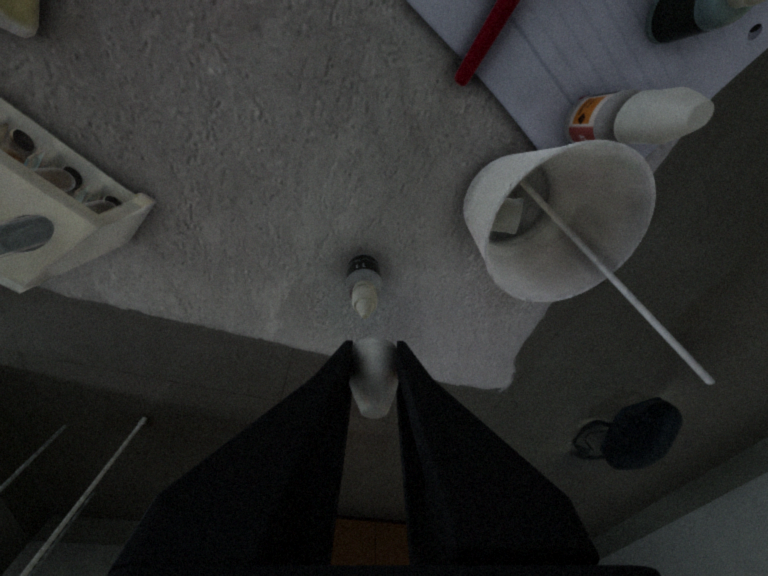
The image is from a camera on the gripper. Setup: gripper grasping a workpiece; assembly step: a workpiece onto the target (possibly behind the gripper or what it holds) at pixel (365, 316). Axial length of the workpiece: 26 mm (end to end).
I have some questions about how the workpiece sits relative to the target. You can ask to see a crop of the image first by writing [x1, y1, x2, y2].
[280, 280, 460, 460]
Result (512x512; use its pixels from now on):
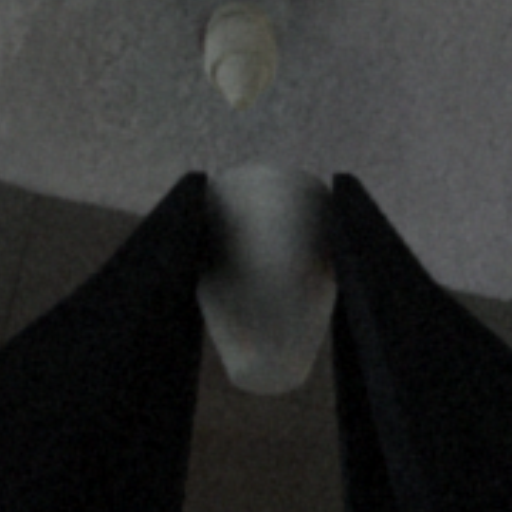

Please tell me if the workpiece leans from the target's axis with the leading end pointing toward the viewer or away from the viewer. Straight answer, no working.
toward

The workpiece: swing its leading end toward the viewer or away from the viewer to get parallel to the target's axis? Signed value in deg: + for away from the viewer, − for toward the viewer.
13

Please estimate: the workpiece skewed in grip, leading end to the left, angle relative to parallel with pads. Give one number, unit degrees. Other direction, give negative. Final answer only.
2

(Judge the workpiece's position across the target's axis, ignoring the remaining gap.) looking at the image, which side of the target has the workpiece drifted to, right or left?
right

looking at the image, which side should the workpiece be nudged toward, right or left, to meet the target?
left
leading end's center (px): (266, 202)
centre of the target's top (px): (242, 104)
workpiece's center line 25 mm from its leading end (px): (268, 376)
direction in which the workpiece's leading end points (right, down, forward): [-0.04, -0.68, 0.73]
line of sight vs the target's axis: 36°
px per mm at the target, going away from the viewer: 4.7
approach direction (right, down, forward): [-0.05, -0.50, 0.86]
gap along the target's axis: 25 mm
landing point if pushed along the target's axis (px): (263, 102)
